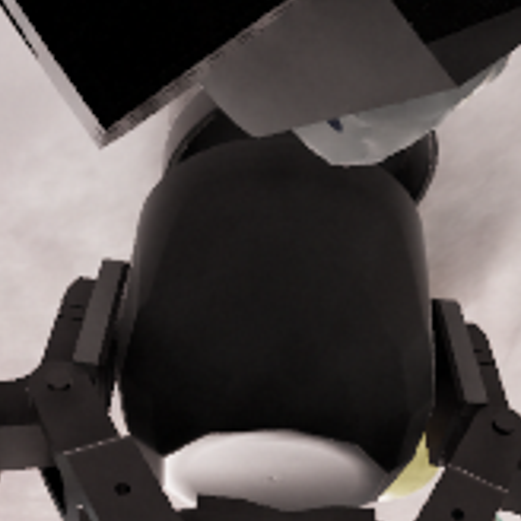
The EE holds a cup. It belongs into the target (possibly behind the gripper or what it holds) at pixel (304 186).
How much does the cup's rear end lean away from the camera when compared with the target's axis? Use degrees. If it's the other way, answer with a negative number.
-7

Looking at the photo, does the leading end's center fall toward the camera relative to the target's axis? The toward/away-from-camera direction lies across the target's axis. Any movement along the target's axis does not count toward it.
yes

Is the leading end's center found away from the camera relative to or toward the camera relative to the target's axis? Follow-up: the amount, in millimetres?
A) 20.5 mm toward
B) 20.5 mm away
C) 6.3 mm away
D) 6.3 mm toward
D

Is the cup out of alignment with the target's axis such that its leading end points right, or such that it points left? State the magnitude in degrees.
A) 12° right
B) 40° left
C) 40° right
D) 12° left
A

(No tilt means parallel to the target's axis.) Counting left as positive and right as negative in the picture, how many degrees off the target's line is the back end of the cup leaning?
12°
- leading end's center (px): (280, 249)
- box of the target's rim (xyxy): [170, 78, 431, 270]
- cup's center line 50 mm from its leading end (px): (274, 412)
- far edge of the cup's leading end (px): (305, 335)
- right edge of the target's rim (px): (432, 147)
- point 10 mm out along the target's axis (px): (312, 211)
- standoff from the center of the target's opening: 25.0 mm
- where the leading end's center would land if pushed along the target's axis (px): (262, 183)
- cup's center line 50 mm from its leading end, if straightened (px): (326, 417)
